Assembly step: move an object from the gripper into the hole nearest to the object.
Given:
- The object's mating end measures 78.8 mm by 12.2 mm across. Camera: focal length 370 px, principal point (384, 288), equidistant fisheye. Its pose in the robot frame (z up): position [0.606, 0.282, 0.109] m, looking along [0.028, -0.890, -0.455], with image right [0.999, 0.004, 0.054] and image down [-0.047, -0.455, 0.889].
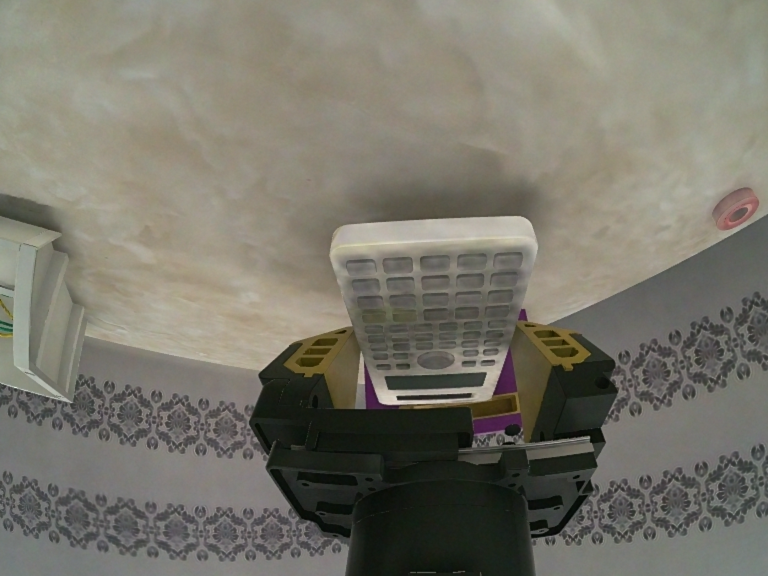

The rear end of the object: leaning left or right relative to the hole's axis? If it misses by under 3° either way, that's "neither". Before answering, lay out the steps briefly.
Leading end at (435, 396)
50 mm back along its center line: (435, 367)
If it were straight, that would be at (434, 381)
The difference has a component of 1.2 px right
At about 1.71 px/mm, that's 1.2 / 1.71 = 0.7 mm
Its rear end leans asin(0.7 / 50) = 1° that way, so its leading end points left
Answer: neither
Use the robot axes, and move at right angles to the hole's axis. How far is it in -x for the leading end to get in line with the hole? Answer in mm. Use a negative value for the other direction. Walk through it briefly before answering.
Move right ≈ 20.8 mm, along [0.99, 0.14, 0.05]
Move down in the image ≈ 9.5 mm, along [-0.05, -0.01, 1.00]
x: 20.8 × 0.99 + 9.5 × -0.05 = 20.1 mm
Answer: -20.1
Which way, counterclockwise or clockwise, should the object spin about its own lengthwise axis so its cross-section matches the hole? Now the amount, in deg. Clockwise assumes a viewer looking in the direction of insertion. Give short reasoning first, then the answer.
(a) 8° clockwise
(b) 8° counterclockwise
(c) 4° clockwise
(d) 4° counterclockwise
Across its leading end, its midline runs from (383, 397) to (486, 393)
Matched to the hole, that would run from (383, 400) to (485, 390)
So it's rolled about 4° clockwise
Answer: d
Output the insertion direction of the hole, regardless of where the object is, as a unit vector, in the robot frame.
[0.14, -0.99, 0.00]
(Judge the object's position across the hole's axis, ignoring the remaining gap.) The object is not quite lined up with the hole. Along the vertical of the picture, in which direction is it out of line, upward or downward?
Upward
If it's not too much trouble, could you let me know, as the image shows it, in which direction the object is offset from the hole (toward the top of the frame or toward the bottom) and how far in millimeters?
Toward the top of the frame, 9.5 mm
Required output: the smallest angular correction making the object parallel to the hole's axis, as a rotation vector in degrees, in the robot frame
[10, 1, 1]
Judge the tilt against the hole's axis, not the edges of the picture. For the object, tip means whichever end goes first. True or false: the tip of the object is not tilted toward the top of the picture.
True
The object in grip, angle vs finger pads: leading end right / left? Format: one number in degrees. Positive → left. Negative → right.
0
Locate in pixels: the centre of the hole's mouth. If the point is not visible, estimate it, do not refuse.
(463, 410)
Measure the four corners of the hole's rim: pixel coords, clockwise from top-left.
(409, 406), (515, 394), (517, 411), (410, 424)
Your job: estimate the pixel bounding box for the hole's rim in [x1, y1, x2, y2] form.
[409, 394, 517, 424]
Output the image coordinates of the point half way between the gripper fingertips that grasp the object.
(435, 331)
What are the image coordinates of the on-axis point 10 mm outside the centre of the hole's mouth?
(464, 408)
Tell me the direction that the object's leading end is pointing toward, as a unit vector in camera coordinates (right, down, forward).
[0.12, 0.60, 0.79]
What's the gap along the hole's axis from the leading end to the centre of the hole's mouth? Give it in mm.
Hard to tell from nearly end-on: probably 0 to 20 mm. A look from the side would settle it.
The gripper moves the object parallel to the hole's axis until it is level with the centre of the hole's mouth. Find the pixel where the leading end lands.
(435, 399)
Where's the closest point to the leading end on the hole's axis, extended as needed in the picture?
(465, 407)
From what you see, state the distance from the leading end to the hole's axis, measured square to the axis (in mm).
22.9 mm
